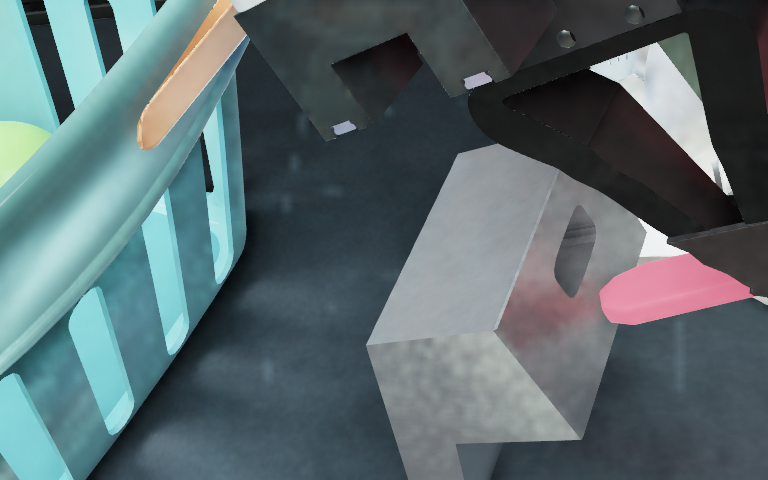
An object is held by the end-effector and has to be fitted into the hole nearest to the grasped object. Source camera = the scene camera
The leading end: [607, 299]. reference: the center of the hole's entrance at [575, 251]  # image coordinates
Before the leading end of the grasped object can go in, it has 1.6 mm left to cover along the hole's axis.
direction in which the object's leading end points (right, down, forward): [-0.70, 0.19, 0.69]
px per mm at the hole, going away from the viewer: 2.3

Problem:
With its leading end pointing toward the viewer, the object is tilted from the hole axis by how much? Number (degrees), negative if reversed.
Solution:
-3

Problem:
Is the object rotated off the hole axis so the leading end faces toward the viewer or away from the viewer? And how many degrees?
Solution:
3° away

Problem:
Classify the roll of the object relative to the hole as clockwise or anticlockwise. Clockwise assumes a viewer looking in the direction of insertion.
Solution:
clockwise

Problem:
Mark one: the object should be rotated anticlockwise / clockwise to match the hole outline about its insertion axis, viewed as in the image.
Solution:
anticlockwise

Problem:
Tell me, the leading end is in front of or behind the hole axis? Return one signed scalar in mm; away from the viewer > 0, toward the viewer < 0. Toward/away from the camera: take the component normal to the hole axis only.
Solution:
8

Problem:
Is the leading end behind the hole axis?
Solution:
yes

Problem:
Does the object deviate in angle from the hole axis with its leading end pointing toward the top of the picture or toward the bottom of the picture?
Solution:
down

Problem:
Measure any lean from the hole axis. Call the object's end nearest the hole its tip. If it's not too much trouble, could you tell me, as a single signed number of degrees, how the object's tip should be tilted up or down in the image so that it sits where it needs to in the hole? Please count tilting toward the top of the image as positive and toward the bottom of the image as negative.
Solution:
+3°
